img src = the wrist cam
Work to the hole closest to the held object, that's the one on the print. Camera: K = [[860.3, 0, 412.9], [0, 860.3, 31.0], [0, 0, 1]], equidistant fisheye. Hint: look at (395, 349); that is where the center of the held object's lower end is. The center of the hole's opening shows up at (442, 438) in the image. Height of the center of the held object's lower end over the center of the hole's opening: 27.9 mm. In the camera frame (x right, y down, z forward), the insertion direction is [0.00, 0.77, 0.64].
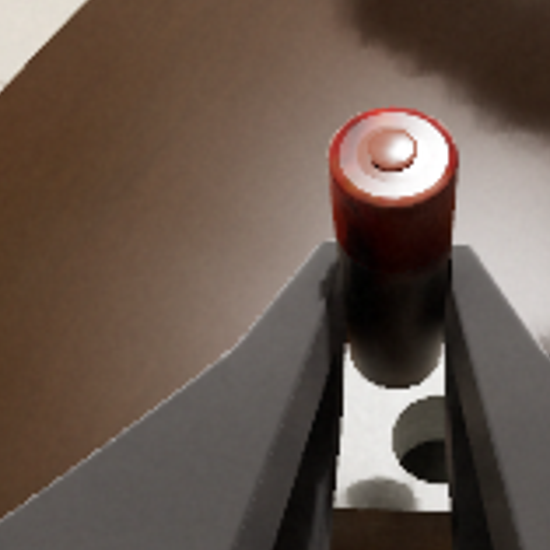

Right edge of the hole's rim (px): (493, 438)
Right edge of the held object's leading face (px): (442, 350)
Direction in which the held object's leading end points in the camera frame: [-0.01, 0.72, 0.69]
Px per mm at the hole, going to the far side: 5.0
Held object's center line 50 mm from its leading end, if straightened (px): (387, 121)
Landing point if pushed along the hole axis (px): (398, 423)
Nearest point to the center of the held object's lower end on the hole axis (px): (447, 366)
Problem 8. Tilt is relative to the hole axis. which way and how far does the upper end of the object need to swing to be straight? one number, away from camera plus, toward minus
+4.4°
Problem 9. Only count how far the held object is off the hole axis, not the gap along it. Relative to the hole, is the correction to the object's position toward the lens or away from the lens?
Toward the lens
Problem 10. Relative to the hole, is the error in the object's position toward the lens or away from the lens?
Away from the lens
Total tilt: 4.4°
